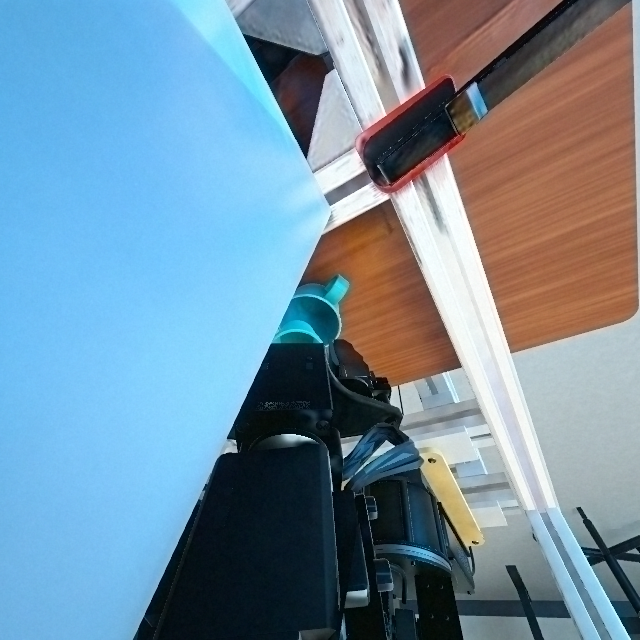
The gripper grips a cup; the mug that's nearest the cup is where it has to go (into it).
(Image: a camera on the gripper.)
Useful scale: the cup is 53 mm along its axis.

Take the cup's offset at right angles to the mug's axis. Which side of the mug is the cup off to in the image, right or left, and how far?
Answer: Left, 5.3 mm
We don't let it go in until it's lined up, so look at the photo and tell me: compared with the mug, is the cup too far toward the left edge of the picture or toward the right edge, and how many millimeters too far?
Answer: Toward the left edge, 5.3 mm
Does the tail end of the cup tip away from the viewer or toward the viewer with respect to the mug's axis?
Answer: Toward
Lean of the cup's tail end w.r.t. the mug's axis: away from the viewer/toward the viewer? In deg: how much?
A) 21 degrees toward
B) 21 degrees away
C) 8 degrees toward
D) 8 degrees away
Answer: A
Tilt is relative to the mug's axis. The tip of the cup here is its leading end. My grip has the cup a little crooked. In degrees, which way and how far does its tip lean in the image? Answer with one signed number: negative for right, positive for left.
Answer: 5°
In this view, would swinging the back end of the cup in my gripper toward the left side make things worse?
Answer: No
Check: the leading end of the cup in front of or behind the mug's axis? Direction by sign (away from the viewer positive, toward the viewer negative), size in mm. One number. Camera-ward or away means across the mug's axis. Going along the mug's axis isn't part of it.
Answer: +2.4
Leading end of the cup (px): [297, 337]
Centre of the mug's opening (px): [308, 324]
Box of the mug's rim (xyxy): [278, 296, 338, 348]
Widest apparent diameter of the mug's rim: 62 px
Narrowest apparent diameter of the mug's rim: 51 px
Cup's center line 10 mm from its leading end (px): [296, 341]
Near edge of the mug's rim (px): [317, 298]
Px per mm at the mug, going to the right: 1.1
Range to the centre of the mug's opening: 24.2 cm
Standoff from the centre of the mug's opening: 20.4 mm
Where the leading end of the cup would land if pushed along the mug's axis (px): [301, 324]
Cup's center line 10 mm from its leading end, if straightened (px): [294, 344]
